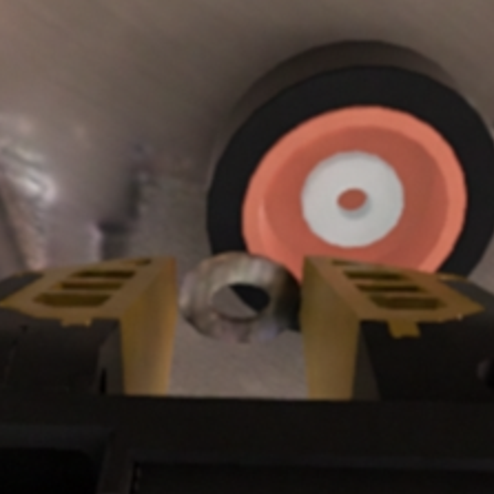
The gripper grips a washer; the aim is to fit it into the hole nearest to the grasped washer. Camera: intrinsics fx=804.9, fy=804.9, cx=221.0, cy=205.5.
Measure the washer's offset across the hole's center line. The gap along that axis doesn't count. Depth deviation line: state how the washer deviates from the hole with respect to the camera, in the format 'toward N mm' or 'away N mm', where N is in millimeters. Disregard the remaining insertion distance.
away 5 mm
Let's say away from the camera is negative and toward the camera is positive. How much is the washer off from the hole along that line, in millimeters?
-5 mm
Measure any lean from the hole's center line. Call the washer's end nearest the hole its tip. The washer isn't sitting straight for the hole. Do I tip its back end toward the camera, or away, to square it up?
Toward
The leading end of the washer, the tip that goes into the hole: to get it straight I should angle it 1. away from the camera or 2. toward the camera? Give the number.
1
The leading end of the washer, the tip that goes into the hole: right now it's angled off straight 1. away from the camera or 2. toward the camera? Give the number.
2
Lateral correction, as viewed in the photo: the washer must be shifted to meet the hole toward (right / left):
Right
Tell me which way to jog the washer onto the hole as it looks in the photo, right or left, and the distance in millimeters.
Right, 27 millimeters
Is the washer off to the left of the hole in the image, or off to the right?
It's off to the left.
